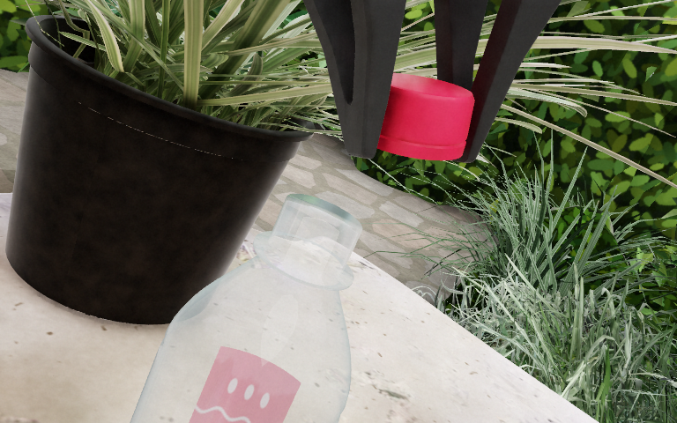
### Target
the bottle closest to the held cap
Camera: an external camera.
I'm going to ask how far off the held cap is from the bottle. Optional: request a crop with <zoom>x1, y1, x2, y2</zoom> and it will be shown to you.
<zoom>250, 40, 520, 310</zoom>
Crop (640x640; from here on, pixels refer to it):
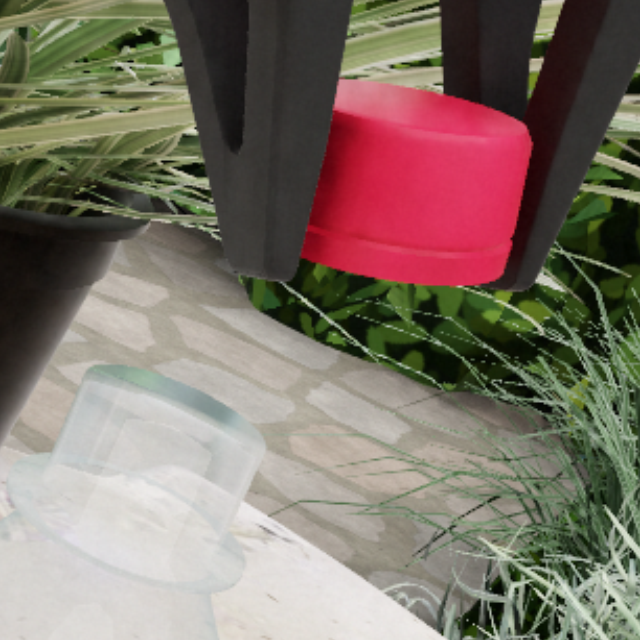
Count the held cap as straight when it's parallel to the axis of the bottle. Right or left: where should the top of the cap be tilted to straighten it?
right
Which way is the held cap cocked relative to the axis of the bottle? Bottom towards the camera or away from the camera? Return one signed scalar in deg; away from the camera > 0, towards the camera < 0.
5
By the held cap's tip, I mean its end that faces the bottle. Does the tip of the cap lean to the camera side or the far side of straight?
It leans to the far side, by 5°.
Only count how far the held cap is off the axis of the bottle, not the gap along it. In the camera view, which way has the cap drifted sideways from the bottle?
To the right
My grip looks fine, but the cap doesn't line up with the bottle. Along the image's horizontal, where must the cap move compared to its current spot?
To the left of it.
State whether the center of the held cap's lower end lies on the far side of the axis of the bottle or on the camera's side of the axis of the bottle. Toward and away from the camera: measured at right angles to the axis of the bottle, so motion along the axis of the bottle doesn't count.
Far side
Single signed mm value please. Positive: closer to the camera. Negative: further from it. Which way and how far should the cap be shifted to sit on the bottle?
7
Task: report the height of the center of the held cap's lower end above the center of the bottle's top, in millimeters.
29
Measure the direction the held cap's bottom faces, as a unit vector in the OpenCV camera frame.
[-0.16, 0.92, 0.35]
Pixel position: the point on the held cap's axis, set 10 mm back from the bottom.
x=394, y=167
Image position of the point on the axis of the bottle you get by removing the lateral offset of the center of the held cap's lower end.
x=266, y=204
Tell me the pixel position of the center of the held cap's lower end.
x=378, y=245
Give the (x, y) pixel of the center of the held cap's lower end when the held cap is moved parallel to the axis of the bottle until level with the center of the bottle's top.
x=286, y=442
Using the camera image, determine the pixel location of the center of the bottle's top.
x=176, y=409
